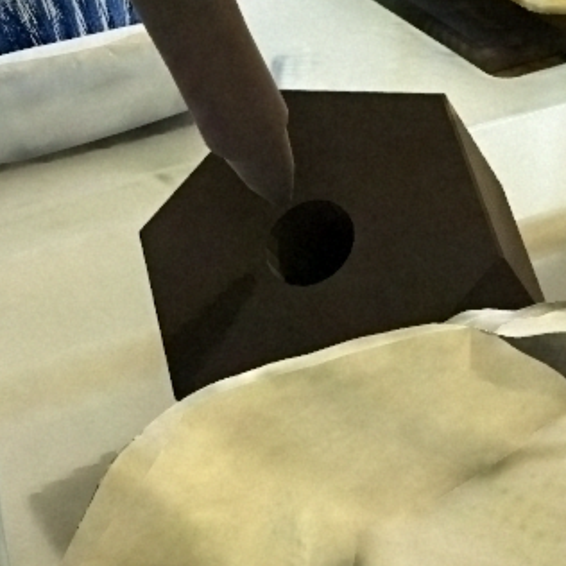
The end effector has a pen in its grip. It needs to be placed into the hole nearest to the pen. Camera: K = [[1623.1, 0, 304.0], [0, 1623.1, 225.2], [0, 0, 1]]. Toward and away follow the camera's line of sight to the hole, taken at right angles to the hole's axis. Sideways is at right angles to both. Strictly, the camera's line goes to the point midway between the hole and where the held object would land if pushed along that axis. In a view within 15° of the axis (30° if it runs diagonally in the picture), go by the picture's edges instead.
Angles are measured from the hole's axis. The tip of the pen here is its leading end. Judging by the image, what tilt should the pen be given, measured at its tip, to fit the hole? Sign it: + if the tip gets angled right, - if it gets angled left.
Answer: 10°
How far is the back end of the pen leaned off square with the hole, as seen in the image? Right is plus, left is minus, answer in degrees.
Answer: 10°
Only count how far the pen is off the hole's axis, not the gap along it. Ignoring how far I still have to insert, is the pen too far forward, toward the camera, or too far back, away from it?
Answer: It's too far back.
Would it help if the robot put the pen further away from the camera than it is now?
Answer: No
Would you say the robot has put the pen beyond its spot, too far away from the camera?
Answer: Yes
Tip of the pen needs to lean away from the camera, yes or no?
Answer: Yes
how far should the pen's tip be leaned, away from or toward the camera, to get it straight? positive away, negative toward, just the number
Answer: +3°
